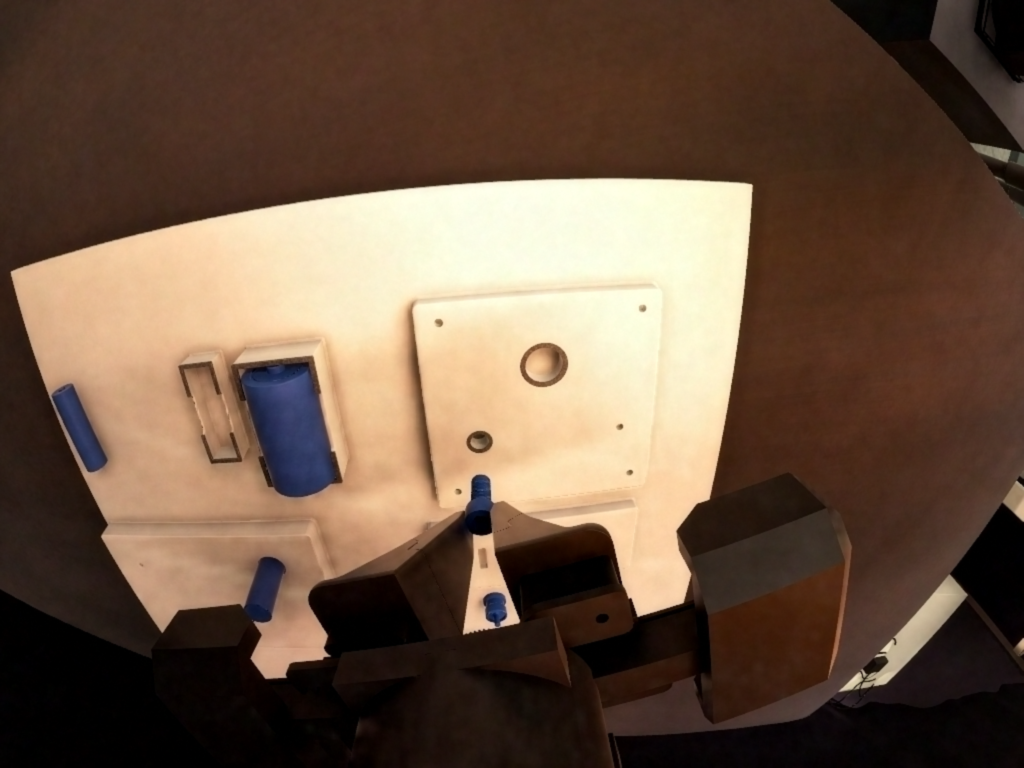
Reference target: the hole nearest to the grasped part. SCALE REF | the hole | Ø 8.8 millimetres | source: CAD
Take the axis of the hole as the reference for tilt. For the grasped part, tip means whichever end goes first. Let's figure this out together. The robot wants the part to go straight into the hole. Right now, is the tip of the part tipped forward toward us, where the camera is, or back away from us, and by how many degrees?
Back away from us, 3 degrees.
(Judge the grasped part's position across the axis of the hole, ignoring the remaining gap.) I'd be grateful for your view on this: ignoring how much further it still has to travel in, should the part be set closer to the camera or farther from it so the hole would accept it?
farther
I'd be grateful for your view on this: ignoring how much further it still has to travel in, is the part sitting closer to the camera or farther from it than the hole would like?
closer
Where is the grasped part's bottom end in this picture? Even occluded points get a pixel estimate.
(480, 481)
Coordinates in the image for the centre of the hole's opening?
(479, 442)
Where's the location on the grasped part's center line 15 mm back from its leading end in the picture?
(480, 502)
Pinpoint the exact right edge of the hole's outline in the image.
(488, 441)
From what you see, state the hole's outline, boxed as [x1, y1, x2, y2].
[470, 434, 488, 449]
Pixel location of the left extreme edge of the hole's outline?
(470, 443)
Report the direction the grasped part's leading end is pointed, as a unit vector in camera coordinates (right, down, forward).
[-0.05, -0.40, 0.91]
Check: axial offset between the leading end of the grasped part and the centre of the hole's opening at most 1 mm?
No
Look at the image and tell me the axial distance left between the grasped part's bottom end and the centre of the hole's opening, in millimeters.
34
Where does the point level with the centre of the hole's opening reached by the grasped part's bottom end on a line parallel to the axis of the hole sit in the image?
(476, 438)
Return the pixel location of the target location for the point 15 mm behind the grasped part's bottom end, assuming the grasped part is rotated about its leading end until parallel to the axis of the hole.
(483, 504)
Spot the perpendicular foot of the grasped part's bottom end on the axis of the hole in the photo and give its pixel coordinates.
(484, 485)
